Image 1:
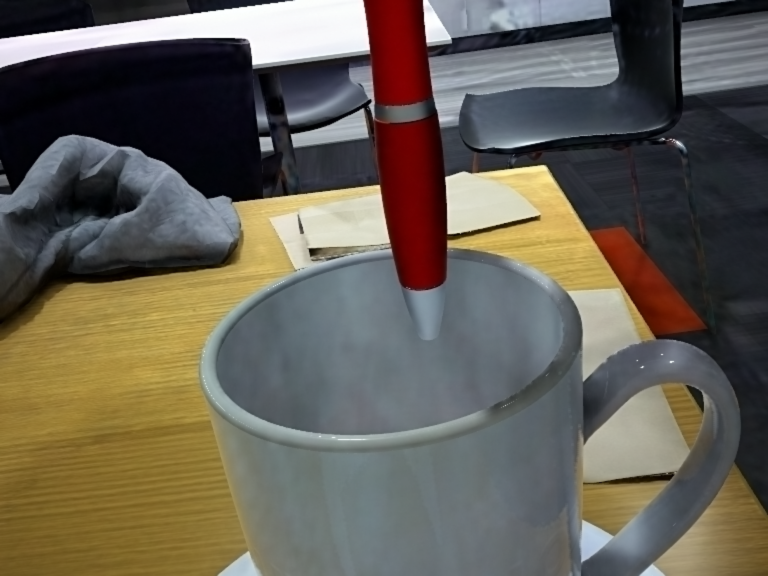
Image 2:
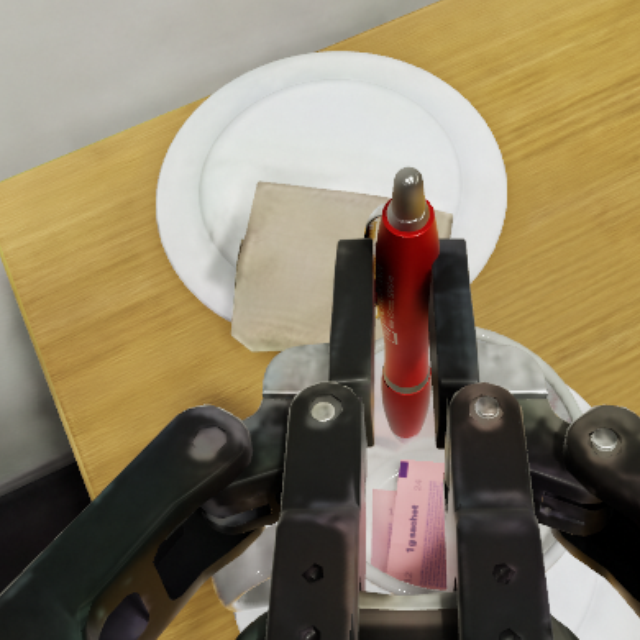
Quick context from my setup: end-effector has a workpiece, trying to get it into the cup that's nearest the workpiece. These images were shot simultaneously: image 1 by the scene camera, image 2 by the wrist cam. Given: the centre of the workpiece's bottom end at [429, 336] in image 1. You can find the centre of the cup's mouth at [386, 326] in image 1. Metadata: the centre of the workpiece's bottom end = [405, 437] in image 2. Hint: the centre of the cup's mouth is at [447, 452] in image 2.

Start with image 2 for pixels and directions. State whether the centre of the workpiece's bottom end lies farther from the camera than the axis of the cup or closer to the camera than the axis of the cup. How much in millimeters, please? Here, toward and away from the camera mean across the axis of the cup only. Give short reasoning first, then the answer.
Image 2: leading end at [405, 437], cup at [447, 452]
Image 1: leading end at [429, 336], cup at [386, 326]
Let g be the gap along the axis, d the offset away from image 2's camera, and s the offset to the right in image 2
s ≈ -13.3 mm
In image 2 it looks 1.8 mm out along the axis: 0.3 g + 0.95 d + 0.08 s = 1.8
In image 1 it looks -3.5 mm out along the axis: 0.87 g - 0.39 d + 0.3 s = -3.5
Solving: g = 1.7 mm, d = 2.5 mm
So: 2.5 mm farther
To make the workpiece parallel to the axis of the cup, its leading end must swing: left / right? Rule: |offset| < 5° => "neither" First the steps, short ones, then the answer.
Leading end at [405, 437]
50 mm back along its center line: [406, 374]
If it were straight, that would be at [407, 376]
The difference has a component of 1.9 px left
At about 3.87 px/mm, that's 1.9 / 3.87 = 0.5 mm
Its tail end leans asin(0.5 / 50) = 1° that way, so its leading end points right
So: neither
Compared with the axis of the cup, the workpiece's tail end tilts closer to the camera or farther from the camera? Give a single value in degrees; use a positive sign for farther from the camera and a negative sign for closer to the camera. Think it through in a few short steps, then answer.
Leading end at [405, 437]
50 mm back along its center line: [406, 374]
If it were straight, that would be at [407, 376]
The difference has a component of 2.2 px farther from the camera
At about 3.59 px/mm, that's 2.2 / 3.59 = 0.6 mm
Its tail end leans asin(0.6 / 50) = 1° that way, so its leading end points closer to the camera
So: 1
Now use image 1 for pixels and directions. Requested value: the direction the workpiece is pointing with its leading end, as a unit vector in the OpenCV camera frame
[0.12, 0.88, 0.46]
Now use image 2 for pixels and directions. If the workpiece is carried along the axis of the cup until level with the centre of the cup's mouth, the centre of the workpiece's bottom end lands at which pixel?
[405, 439]
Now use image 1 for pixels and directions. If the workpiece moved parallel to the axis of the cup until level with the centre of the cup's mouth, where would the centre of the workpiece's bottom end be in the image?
[429, 342]
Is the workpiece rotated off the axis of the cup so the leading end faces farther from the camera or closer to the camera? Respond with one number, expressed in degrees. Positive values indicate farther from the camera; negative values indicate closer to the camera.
1
